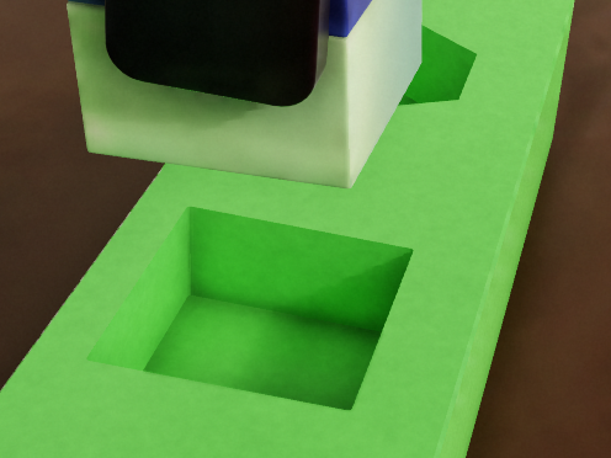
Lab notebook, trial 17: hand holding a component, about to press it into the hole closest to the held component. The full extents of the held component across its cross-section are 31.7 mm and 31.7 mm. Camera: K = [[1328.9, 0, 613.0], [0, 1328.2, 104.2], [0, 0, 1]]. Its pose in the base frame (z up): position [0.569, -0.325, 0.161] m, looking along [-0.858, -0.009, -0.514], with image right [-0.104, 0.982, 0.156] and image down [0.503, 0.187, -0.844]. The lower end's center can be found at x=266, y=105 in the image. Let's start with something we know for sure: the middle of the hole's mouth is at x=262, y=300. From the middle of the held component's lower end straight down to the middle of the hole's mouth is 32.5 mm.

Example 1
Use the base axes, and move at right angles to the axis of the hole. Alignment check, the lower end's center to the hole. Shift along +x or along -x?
-x

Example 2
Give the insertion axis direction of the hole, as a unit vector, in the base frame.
[0.00, 0.00, -1.00]

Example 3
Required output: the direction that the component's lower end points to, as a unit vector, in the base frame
[0.01, 0.08, -1.00]

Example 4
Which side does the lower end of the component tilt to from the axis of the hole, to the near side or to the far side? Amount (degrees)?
Near side, 2.2°

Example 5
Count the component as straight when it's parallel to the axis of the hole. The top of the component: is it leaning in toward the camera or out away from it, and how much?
Out away from the camera, 2.2 degrees

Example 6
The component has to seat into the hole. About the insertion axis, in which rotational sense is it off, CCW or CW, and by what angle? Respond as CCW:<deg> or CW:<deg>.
CW:1.8

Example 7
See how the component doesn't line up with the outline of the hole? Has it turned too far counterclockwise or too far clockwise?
clockwise

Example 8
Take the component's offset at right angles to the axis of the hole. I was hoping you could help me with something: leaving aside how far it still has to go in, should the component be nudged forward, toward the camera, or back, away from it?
back

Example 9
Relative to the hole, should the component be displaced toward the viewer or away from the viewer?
Away from the viewer

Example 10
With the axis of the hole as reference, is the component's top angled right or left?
Left

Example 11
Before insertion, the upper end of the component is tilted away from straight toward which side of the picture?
Left

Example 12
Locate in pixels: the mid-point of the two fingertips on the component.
x=271, y=11

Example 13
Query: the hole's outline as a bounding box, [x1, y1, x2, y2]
[85, 205, 414, 411]

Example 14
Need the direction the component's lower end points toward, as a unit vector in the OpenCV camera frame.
[-0.08, 0.86, 0.50]

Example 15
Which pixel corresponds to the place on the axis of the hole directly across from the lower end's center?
x=268, y=102

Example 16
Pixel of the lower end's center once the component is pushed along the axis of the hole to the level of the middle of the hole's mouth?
x=261, y=303
